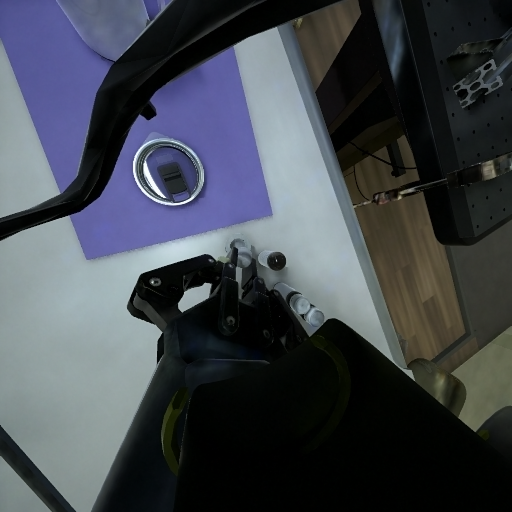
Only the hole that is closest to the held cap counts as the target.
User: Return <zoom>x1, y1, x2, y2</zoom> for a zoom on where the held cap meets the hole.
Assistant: <zoom>190, 210, 290, 310</zoom>
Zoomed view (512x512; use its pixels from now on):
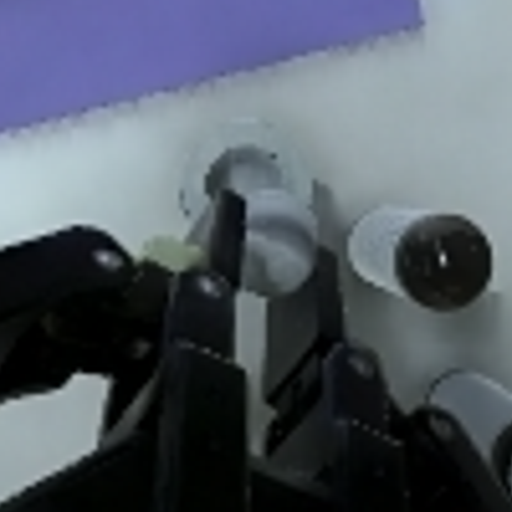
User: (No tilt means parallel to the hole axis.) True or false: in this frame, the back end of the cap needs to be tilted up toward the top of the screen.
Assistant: True
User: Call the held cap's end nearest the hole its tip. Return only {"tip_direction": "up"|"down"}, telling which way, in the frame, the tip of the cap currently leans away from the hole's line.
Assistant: {"tip_direction": "up"}
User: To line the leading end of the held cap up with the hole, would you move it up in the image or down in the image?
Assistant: Up
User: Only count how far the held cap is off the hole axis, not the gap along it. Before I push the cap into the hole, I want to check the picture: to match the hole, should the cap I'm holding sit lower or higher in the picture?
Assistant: higher
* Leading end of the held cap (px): (272, 228)
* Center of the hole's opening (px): (247, 186)
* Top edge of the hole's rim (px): (247, 144)
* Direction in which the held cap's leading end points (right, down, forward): [-0.04, -0.53, 0.85]
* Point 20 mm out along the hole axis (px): (255, 186)
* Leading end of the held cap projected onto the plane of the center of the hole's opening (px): (258, 223)
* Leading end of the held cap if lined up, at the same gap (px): (259, 186)
